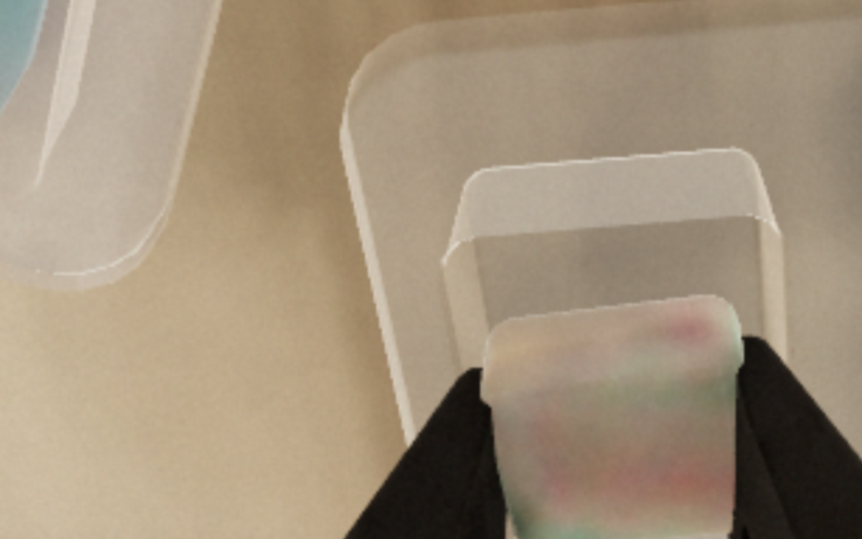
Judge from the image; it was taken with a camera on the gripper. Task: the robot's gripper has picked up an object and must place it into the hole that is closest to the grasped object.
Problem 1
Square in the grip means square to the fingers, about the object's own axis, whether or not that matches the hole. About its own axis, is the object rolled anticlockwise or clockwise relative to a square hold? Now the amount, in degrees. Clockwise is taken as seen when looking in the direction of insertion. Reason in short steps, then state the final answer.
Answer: Across its leading end, its midline runs from [505, 395] to [742, 367]
Square in the fingers, that would run from [503, 383] to [742, 380]
So it's rolled about 7° anticlockwise
=> 7° anticlockwise

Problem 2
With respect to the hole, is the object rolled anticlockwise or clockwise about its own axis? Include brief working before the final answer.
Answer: Across its leading end, its midline runs from [505, 395] to [742, 367]
Matched to the hole, that would run from [504, 390] to [742, 373]
So it's rolled about 3° anticlockwise
=> Anticlockwise

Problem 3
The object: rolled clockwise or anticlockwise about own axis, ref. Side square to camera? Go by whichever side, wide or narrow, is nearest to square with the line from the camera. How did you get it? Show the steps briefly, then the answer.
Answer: Across its leading end, its midline runs from [505, 395] to [742, 367]
Square to the camera, that would run from [503, 384] to [742, 379]
So it's rolled about 7° anticlockwise
=> Anticlockwise

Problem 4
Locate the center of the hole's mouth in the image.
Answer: [622, 353]

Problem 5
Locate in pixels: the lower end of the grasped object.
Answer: [623, 381]

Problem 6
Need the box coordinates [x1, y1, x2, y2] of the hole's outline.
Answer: [434, 215, 792, 476]

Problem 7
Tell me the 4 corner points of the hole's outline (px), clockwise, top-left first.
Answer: [434, 243], [784, 215], [792, 452], [478, 476]

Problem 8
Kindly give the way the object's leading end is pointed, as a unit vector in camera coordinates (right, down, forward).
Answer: [-0.01, -0.42, 0.91]

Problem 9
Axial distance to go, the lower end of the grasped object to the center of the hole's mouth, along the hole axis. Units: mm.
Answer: 3.1 mm

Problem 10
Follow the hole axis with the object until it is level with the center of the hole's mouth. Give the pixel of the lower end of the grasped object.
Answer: [622, 356]

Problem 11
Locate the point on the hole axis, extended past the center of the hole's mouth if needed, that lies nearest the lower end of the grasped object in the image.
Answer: [623, 379]

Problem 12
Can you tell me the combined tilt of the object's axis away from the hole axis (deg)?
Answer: 2
